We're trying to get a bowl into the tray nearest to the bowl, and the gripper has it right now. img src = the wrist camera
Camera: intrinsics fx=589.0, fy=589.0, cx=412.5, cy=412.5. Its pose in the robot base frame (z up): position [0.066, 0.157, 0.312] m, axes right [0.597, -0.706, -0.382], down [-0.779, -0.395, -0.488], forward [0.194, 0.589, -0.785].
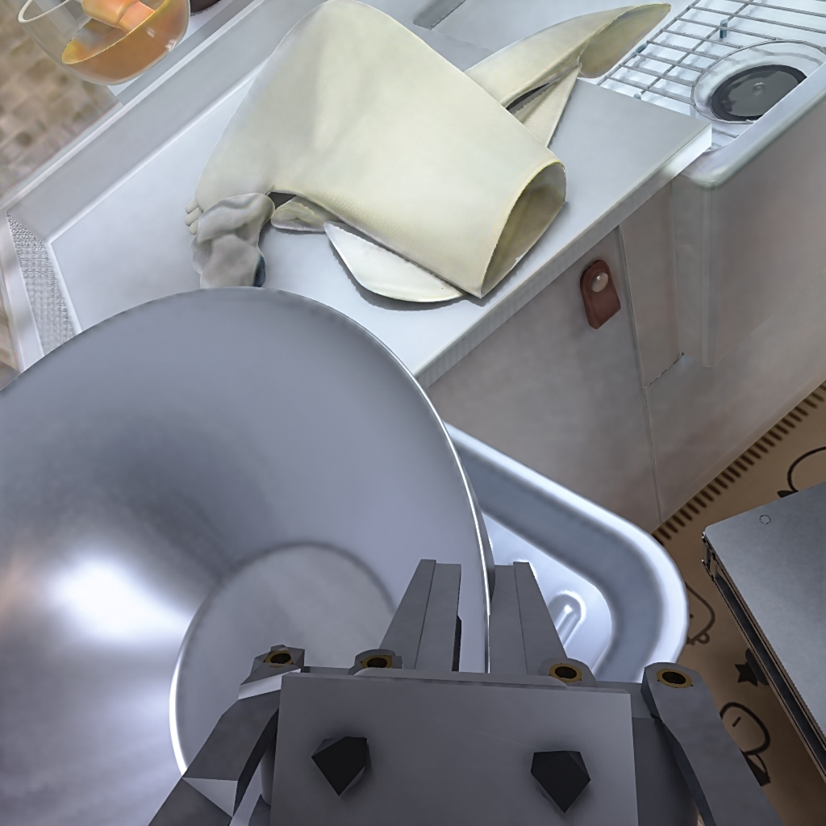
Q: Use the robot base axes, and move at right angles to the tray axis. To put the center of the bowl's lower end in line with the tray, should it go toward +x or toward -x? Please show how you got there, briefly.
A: Move toward the bottom of the picture ≈ -21.8 mm, along [-0.92, -0.39, 0.00]
Move away from the viewer ≈ 25.8 mm, along [-0.39, 0.92, 0.00]
x: -21.8 × -0.92 + 25.8 × -0.39 = 10.0 mm
Final answer: +x
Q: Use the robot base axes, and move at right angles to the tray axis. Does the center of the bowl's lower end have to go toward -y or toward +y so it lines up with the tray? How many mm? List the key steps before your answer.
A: Move toward the bottom of the picture ≈ -21.8 mm, along [-0.92, -0.39, 0.00]
Move away from the viewer ≈ 25.8 mm, along [-0.39, 0.92, 0.00]
y: -21.8 × -0.39 + 25.8 × 0.92 = 32.2 mm
Final answer: +y, 32.2 mm
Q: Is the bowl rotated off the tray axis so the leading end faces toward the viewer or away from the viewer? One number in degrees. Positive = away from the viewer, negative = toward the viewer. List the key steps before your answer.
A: Leading end at [285, 672]
50 mm back along its center line: [221, 663]
If it were straight, that would be at [221, 656]
The difference has a component of 2.3 px toward the viewer
At about 1.79 px/mm, that's 2.3 / 1.79 = 1.3 mm
Its tail end leans asin(1.3 / 50) = 1° that way, so its leading end points away from the viewer
Final answer: +1
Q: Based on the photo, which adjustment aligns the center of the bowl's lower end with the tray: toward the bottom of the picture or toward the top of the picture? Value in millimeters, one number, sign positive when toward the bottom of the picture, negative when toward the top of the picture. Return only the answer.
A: -21.8
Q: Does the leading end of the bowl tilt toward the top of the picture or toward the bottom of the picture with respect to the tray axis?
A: up
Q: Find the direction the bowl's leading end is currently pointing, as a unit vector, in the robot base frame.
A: [0.04, 0.04, -1.00]
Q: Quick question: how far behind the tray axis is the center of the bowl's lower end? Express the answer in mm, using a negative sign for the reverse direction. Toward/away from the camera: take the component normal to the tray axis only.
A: -25.8
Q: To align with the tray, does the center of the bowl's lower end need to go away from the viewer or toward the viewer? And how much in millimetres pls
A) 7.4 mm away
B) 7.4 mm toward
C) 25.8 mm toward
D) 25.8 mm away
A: D
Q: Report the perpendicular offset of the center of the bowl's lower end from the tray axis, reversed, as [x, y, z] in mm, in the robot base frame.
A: [10.0, 32.2, 0.0]
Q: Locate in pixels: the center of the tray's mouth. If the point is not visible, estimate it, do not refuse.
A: [273, 621]
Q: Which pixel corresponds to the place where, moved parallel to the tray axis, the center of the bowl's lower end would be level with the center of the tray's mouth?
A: [296, 675]
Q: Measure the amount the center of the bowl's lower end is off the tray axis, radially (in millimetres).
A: 33.8 mm
